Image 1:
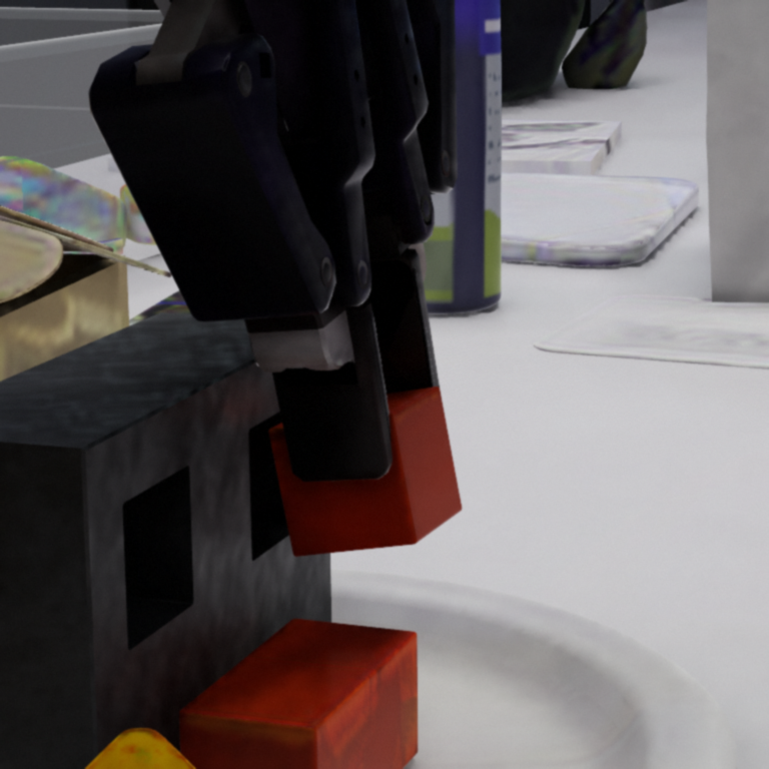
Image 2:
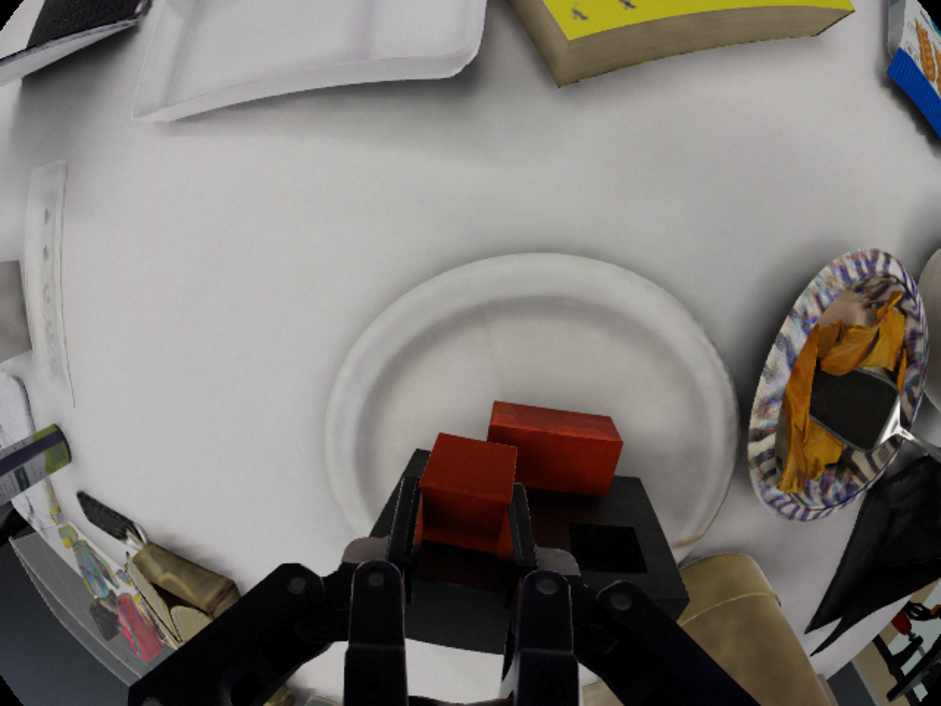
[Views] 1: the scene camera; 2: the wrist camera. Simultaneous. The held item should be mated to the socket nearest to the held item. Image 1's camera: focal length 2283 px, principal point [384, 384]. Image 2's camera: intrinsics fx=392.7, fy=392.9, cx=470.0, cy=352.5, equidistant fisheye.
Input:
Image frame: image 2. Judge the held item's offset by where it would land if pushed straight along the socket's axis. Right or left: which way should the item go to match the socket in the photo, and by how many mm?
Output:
Left, 2 mm
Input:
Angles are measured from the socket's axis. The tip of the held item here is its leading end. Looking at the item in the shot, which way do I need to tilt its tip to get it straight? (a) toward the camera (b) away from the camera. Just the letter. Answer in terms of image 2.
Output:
a
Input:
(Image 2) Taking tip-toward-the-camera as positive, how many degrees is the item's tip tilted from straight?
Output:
-11 degrees
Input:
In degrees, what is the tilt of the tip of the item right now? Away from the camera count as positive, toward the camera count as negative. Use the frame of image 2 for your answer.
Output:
+11°
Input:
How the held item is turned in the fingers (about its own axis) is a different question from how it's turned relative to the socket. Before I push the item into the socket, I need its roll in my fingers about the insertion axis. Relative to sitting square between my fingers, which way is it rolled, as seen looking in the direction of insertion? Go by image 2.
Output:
Clockwise
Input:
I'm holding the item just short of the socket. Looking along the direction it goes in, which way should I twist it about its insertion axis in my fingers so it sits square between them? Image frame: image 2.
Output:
Counterclockwise
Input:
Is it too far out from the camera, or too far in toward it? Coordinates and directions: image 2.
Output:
Too far in toward the camera, 2 mm.
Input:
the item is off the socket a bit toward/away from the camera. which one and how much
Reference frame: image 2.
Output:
toward, 2 mm
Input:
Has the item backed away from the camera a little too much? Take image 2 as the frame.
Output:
No
